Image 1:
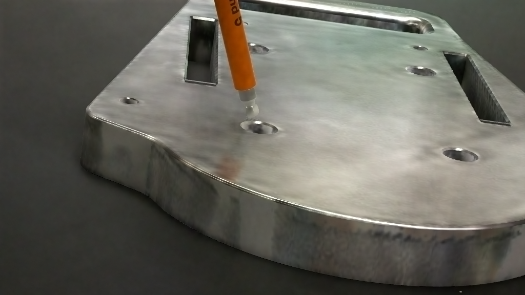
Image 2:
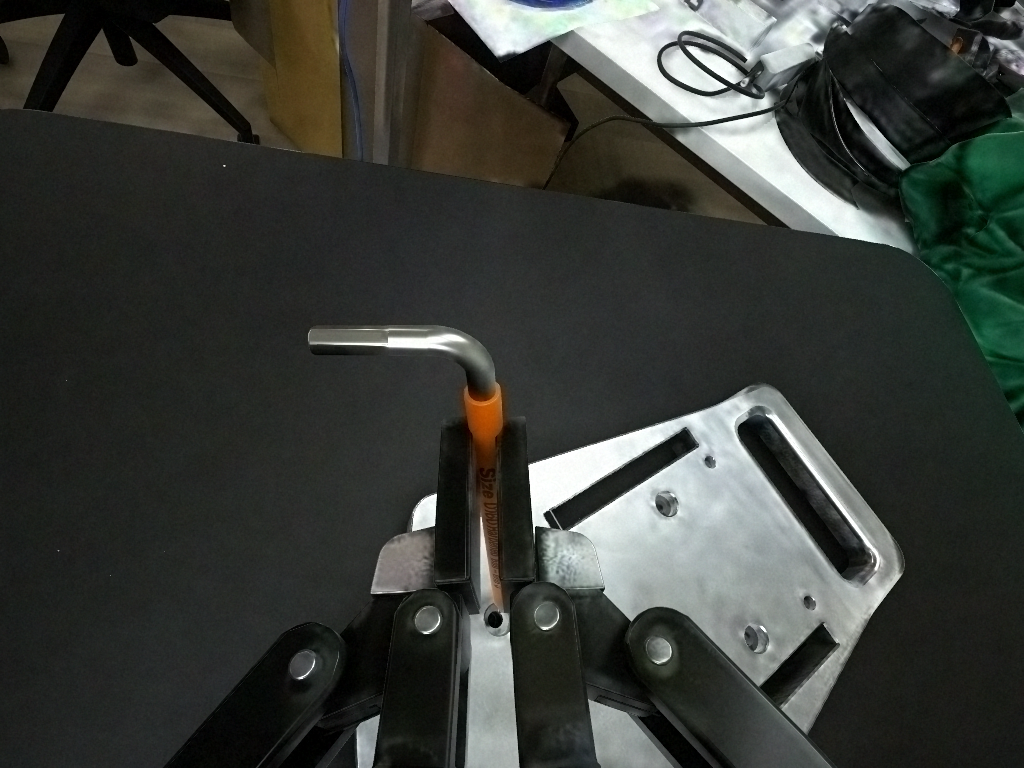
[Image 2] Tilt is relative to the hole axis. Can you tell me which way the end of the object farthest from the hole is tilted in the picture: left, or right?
Left

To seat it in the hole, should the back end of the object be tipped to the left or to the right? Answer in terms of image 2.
right

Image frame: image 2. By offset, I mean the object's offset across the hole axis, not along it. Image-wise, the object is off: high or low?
High

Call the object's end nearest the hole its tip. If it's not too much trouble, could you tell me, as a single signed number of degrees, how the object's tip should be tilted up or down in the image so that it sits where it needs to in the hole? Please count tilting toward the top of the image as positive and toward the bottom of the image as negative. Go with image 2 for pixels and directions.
+14°

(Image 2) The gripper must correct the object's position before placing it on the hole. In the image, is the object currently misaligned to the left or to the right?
To the right

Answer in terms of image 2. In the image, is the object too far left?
No

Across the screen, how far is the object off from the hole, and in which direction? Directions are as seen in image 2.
1.3 mm to the right
